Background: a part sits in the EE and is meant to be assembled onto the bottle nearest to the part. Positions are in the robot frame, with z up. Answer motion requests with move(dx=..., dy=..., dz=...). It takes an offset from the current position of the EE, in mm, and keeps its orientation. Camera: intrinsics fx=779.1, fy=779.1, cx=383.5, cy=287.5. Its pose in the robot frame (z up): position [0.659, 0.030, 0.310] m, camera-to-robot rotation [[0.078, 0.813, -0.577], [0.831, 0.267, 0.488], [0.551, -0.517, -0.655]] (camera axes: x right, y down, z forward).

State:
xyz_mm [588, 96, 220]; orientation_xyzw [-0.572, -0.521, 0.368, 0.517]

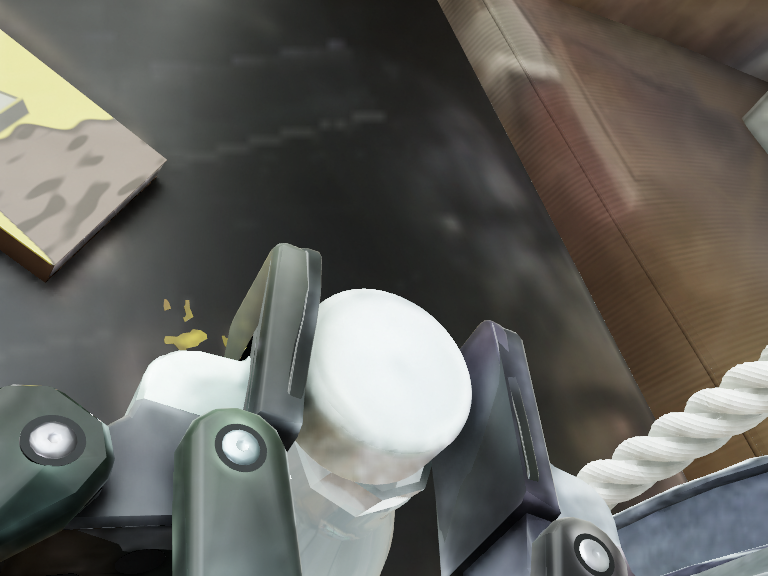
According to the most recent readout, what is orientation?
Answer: [-0.572, -0.521, 0.368, 0.517]

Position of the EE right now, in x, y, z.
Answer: [588, 96, 220]

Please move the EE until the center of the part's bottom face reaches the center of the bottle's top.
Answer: move(dx=3, dy=6, dz=-4)

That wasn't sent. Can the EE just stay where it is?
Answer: move(dx=0, dy=0, dz=0)
